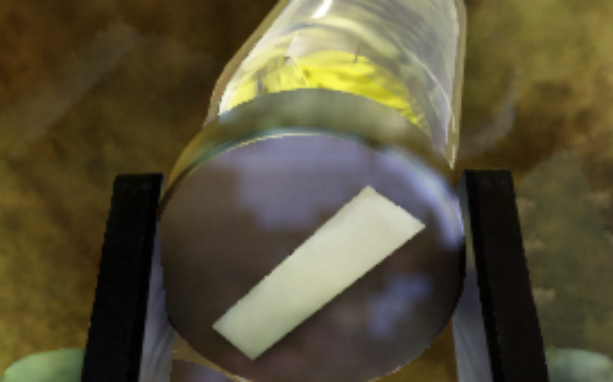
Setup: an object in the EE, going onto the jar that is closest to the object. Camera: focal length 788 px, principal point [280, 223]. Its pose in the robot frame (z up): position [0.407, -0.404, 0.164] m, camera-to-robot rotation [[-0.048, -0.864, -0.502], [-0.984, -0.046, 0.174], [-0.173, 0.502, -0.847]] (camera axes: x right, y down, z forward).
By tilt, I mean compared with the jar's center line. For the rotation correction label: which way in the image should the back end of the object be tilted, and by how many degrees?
Left, 6°
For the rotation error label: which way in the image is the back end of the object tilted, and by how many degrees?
Right, 6°
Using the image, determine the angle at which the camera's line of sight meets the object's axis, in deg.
31
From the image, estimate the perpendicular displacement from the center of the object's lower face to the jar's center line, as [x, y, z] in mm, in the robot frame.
[6.0, -0.3, 0.0]
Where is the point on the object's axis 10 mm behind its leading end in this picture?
[309, 262]
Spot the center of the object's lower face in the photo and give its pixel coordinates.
[311, 226]
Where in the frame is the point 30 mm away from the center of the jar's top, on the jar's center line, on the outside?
[284, 287]
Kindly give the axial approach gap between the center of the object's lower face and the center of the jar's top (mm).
5
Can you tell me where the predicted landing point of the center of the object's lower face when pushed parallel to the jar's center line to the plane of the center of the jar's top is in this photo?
[316, 210]
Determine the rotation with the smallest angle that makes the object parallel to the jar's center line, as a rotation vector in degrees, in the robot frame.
[-6, 0, 0]
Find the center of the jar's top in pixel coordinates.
[317, 177]
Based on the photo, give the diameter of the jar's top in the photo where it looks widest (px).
254
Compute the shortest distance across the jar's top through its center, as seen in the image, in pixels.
223
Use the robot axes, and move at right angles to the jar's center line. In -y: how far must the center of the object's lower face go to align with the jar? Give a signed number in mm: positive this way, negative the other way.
0
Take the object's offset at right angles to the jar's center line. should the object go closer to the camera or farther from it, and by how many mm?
closer to the camera, 6 mm
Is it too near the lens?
No
